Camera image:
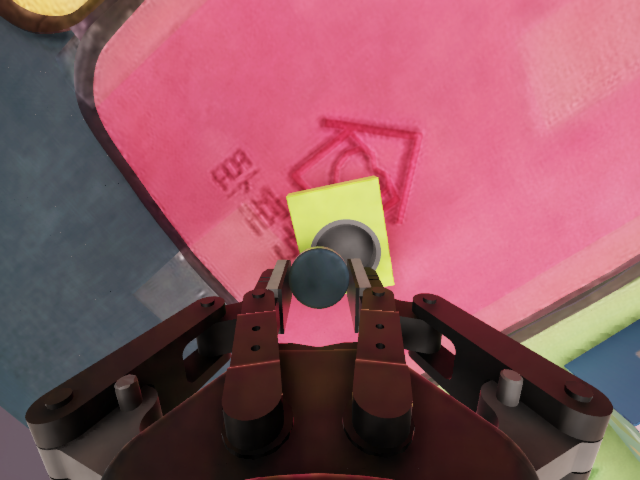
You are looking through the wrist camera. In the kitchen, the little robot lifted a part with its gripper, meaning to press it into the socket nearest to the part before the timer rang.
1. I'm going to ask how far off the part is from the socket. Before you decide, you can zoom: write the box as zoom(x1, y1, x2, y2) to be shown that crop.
zoom(240, 130, 460, 350)
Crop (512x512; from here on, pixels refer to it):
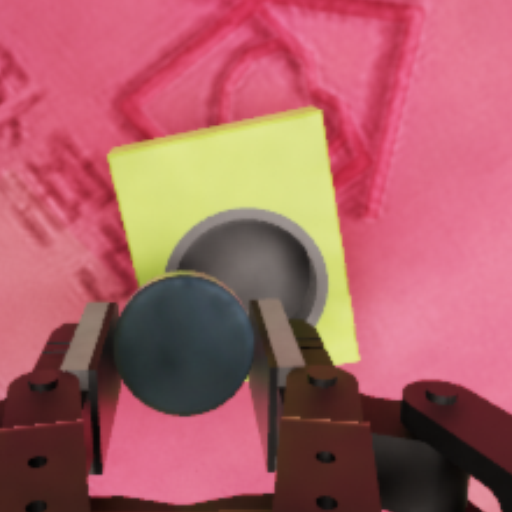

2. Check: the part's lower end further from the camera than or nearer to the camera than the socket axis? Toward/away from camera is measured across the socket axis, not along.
Further

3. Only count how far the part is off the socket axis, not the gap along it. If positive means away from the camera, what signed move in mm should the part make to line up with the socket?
-7.6 mm

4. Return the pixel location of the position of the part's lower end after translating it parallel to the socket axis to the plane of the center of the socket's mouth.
(185, 320)

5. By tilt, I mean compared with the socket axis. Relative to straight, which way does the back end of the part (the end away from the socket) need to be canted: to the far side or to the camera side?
Far side

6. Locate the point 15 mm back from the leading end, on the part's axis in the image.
(183, 345)

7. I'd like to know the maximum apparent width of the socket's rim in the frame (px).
143 px

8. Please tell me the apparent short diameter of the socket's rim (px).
134 px

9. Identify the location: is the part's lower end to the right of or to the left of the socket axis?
Left

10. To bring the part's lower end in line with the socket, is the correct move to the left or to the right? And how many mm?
Right, 15.7 mm

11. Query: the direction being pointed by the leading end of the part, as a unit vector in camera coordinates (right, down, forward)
[0.00, -0.01, 1.00]

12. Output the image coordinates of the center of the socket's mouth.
(245, 288)

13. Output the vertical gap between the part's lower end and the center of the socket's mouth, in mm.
10.3 mm

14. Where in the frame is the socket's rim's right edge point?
(317, 283)

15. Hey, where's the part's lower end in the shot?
(184, 336)
